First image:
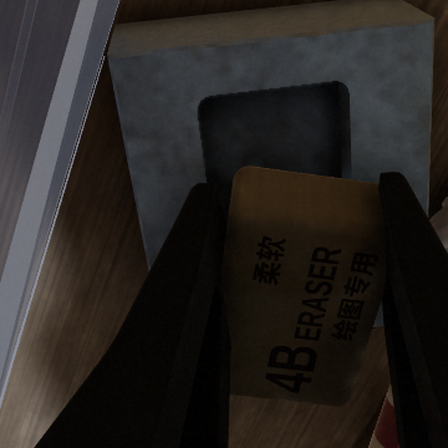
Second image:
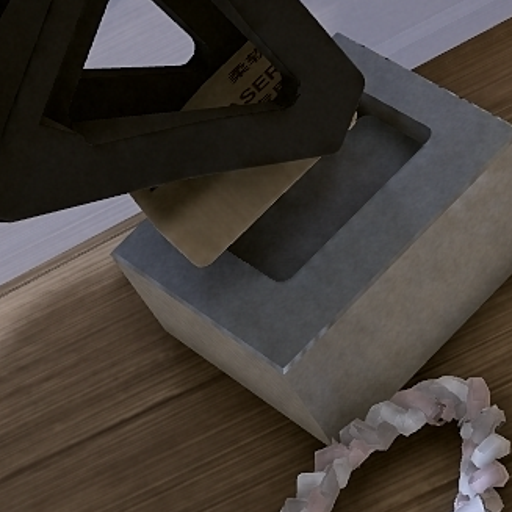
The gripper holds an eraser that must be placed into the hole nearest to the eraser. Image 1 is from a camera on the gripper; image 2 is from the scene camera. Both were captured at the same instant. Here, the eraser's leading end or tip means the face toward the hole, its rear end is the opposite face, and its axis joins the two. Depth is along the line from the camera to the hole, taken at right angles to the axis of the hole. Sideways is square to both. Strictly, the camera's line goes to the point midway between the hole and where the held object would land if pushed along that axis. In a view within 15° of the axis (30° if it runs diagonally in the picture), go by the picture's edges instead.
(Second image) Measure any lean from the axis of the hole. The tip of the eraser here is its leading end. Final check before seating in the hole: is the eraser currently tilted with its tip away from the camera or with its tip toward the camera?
It is tilted with its tip 8° toward the camera.

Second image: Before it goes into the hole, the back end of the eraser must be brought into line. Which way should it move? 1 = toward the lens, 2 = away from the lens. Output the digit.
1

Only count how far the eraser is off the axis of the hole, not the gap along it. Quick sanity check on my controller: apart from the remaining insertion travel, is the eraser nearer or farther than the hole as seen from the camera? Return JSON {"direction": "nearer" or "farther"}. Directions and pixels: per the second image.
{"direction": "nearer"}

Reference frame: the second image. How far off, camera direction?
2.5 mm too close to the camera.

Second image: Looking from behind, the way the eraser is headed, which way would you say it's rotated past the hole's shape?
Clockwise.

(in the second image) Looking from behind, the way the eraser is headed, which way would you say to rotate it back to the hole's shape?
Counterclockwise.

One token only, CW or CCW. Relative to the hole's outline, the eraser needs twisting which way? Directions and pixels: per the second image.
CCW

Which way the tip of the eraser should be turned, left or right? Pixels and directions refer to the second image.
It should be turned to the left.

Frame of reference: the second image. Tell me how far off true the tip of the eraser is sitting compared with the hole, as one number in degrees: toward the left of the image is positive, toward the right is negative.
-11°

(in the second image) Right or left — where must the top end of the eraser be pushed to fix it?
It must be pushed to the right.

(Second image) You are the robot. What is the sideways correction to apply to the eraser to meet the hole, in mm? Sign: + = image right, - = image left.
+7.4 mm

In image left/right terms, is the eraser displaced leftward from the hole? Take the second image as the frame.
Yes
